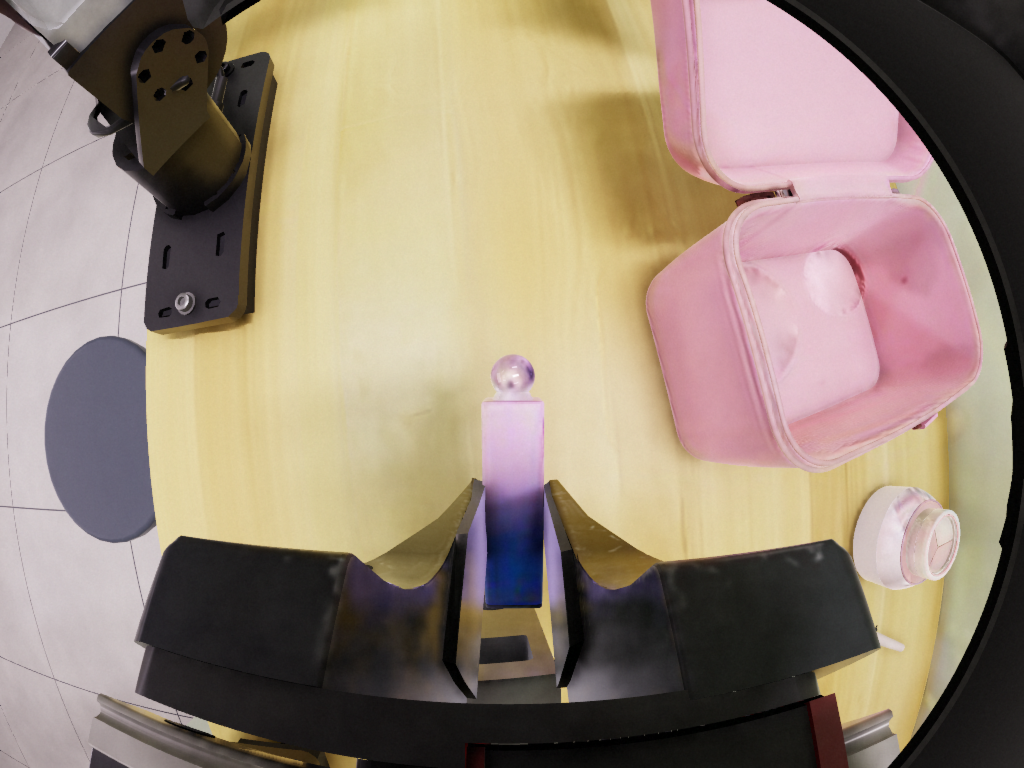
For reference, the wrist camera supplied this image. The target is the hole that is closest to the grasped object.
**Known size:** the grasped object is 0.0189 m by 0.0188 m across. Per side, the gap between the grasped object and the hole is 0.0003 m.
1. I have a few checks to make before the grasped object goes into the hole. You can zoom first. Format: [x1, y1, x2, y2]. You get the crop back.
[300, 320, 690, 710]
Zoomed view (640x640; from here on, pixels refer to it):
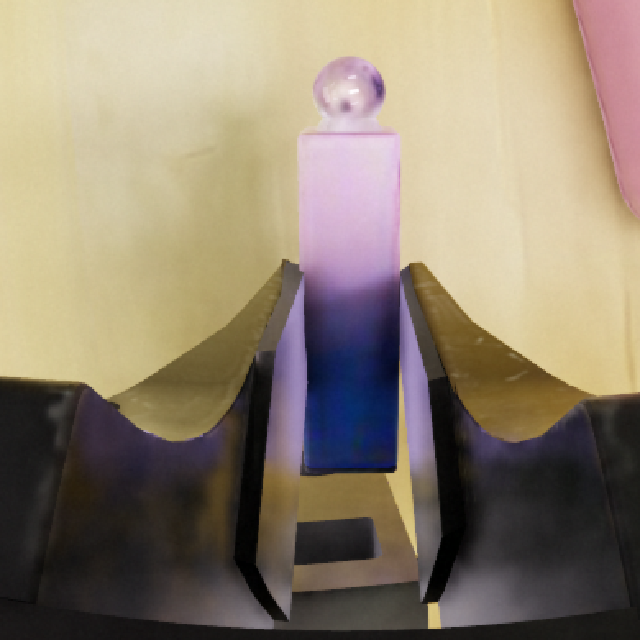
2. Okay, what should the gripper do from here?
Swing the grasped object's rear end 3° to the left and 8° away from the viewer, pivoting on its leading end. Turn it 5° anticlockwise, as seen from its rear end. Move the grasped object 0.0058 m to the left and 0.0135 m toward the viewer. Then push it straight in.
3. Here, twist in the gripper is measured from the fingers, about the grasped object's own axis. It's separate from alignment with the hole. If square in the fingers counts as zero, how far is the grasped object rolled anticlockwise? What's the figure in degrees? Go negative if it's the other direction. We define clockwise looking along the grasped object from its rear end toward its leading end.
0
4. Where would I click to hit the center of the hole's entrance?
(328, 540)
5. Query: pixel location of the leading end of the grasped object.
(350, 453)
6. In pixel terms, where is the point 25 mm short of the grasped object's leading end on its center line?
(350, 344)
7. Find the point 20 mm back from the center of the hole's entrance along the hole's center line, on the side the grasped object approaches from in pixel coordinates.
(321, 450)
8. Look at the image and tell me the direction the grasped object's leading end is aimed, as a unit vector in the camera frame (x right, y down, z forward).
[0.01, 1.00, 0.04]
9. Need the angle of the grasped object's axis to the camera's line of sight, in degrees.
62
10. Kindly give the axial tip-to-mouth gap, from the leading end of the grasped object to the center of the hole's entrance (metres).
0.0140
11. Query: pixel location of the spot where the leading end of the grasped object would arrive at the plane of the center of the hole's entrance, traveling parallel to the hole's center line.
(354, 511)
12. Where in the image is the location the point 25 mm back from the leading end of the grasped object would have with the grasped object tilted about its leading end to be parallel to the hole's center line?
(343, 340)
